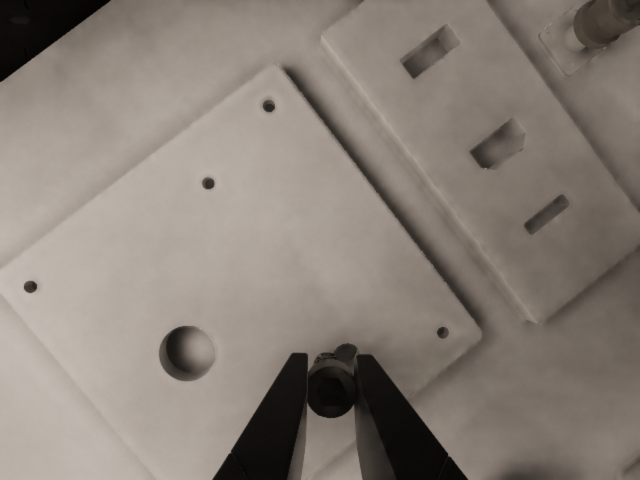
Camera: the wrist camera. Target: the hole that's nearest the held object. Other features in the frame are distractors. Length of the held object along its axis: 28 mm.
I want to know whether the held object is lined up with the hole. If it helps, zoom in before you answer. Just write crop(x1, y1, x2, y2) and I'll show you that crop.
crop(250, 300, 370, 420)
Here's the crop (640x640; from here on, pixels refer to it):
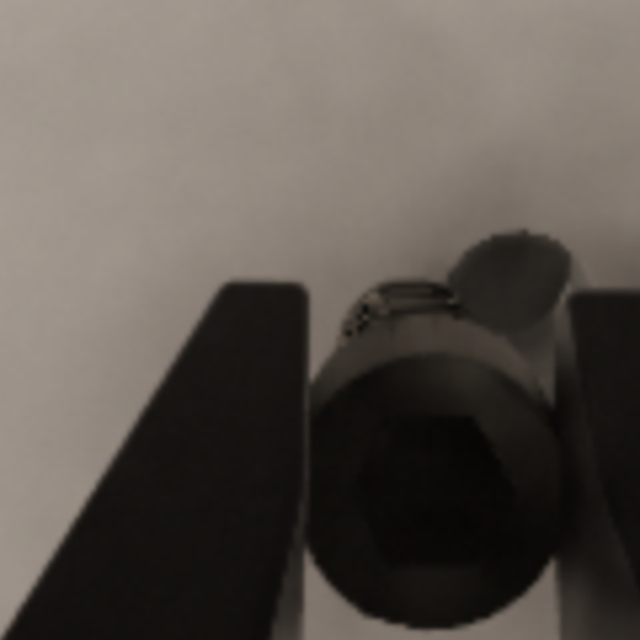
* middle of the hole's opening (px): x=518, y=307
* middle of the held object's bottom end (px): x=406, y=346
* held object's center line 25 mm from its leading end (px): x=429, y=470
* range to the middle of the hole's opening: 14.2 cm
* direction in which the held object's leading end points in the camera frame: [-0.03, 0.05, 1.00]
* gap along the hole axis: 2.9 mm
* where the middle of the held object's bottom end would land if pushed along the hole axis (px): x=403, y=330
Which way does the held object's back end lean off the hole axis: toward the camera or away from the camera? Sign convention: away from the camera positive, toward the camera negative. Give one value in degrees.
-5
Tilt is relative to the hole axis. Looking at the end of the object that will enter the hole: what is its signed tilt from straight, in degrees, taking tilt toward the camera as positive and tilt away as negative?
-5°
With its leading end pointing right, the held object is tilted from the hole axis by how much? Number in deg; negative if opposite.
0
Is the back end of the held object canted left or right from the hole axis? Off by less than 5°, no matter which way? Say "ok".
ok
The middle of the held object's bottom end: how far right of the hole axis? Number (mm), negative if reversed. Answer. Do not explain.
-6.9
